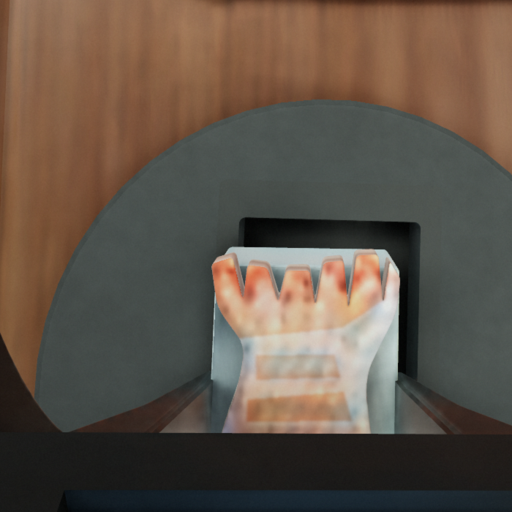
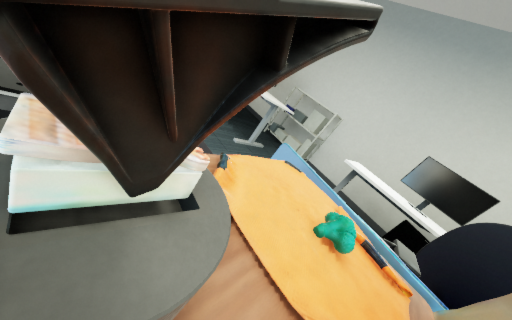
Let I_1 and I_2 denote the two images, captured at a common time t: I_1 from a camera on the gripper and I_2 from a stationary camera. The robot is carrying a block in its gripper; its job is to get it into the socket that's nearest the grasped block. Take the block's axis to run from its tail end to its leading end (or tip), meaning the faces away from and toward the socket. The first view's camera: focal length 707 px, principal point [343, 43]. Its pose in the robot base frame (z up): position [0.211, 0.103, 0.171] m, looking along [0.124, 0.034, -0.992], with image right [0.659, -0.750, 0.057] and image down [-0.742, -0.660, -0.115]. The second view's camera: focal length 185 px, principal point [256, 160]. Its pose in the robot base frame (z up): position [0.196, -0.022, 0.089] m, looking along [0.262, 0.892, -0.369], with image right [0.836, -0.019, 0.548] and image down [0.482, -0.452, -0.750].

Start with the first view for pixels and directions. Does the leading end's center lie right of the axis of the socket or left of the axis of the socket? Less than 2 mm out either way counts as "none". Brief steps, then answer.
Leading end at [303, 401], socket at [324, 384]
Gap along the axis ≈ 1.2 mm
Pushed straight in, it lands at [303, 399]
Its miss has a component of 21.6 px left
Scale that way ≈ 4.45 px/mm
Offset = 21.6 / 4.45 = 4.9 mm
Answer: Left
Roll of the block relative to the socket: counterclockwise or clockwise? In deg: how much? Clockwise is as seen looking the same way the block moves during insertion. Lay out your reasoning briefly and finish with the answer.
Across its leading end, its midline runs from [221, 401] to [385, 402]
Matched to the socket, that would run from [221, 400] to [385, 403]
So it's rolled about 1° counterclockwise
Answer: Counterclockwise, 1°
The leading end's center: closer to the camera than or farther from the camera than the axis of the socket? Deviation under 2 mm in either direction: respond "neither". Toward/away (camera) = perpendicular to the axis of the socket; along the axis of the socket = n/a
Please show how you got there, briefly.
The first view: leading end at [303, 401], socket at [324, 384]
The second view: leading end at [117, 177], socket at [126, 185]
Let g be the gap along the axis, d the offset away from the first view's camera, and s the offset to the right in the first view
s ≈ -4.8 mm
In the first view it looks 3.0 mm out along the axis: 0.33 g + 0.94 d + 0.04 s = 3.0
In the second view it looks 3.0 mm out along the axis: 0.72 g - 0.32 d - 0.62 s = 3.0
Solving: g = 1.3 mm, d = 2.9 mm
Answer: Farther
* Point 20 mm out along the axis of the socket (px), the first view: [327, 421]
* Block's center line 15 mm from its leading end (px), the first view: [303, 430]
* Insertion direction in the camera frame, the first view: [-0.06, 0.12, 0.99]
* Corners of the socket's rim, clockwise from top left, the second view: [21, 152], [178, 164], [200, 209], [5, 235]
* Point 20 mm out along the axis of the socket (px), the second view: [137, 157]
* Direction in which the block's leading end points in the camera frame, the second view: [-0.54, 0.75, 0.37]
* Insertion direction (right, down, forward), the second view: [-0.55, 0.75, 0.37]
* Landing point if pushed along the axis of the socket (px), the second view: [117, 179]
